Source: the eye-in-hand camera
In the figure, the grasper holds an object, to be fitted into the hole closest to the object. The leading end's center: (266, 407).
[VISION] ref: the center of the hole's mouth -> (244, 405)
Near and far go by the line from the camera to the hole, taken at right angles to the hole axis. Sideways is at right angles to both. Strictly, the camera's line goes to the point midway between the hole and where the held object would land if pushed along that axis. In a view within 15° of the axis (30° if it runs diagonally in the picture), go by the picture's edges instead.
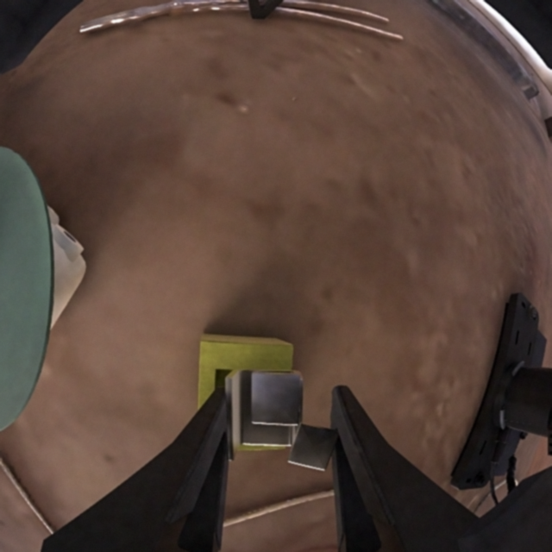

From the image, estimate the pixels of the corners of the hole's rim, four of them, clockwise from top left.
(215, 368), (276, 370), (272, 437), (213, 437)
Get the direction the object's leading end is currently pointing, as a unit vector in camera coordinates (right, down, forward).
[0.02, 0.17, 0.98]
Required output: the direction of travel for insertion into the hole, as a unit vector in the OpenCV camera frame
[-0.25, 0.12, 0.96]
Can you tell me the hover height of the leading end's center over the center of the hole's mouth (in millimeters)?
14
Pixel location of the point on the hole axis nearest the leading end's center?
(249, 416)
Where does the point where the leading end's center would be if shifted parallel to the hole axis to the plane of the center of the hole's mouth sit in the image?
(259, 397)
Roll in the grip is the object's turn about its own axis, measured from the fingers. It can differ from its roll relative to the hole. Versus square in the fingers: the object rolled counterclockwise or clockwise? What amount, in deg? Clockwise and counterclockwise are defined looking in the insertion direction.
0 degrees
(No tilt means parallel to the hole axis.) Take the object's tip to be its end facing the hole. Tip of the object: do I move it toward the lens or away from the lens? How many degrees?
Toward the lens, 9°
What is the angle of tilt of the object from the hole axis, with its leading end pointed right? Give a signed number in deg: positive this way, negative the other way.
13
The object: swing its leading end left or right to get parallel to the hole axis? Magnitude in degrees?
13 degrees left
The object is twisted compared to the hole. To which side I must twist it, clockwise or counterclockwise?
Clockwise
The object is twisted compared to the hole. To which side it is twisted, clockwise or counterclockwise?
Counterclockwise
